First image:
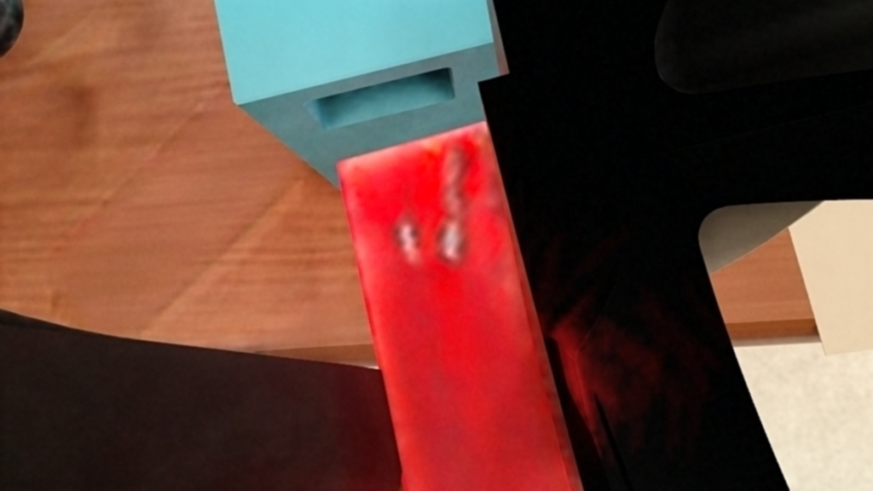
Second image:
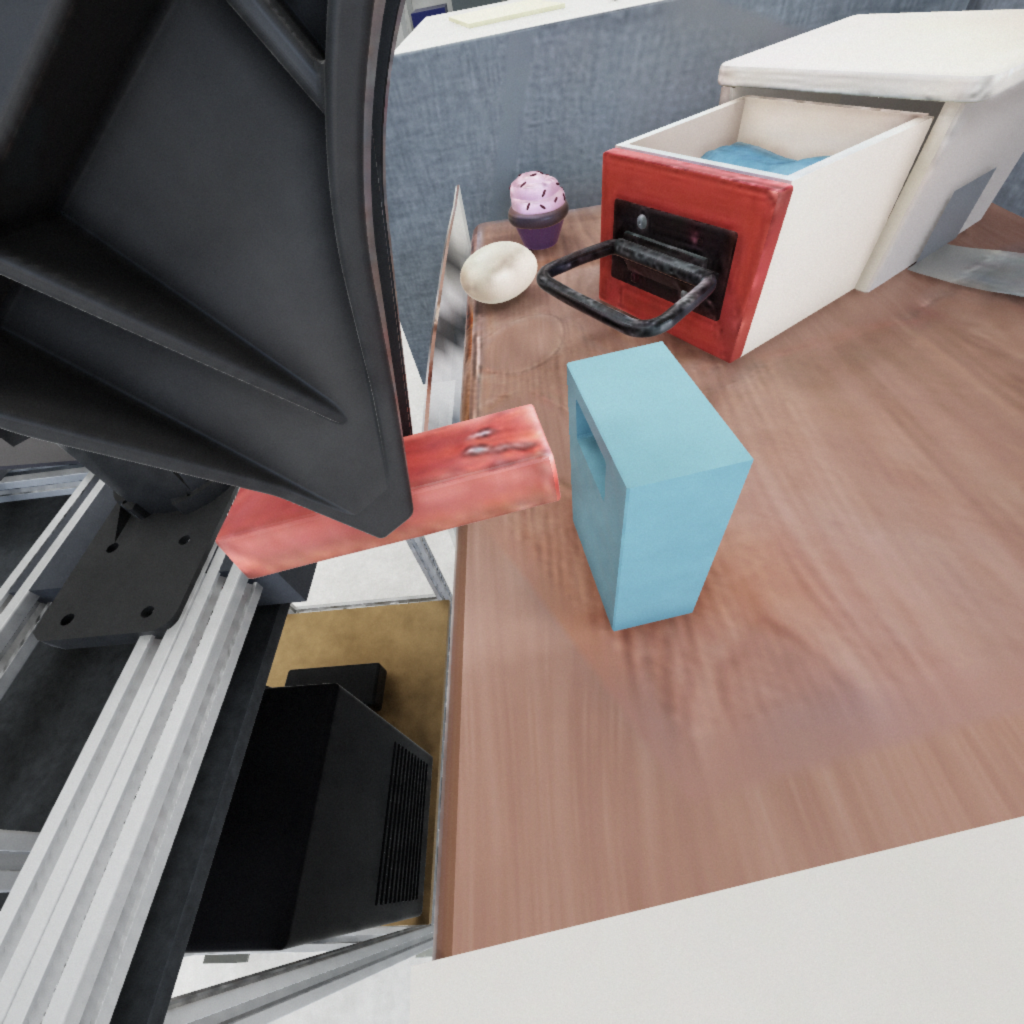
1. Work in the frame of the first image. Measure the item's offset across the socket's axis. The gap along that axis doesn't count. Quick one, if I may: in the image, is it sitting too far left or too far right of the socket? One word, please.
right
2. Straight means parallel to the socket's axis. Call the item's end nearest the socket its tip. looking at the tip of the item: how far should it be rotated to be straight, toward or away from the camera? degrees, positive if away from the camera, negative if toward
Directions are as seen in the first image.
+2°
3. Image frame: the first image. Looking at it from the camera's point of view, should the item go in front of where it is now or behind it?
behind
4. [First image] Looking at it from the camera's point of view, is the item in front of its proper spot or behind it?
front
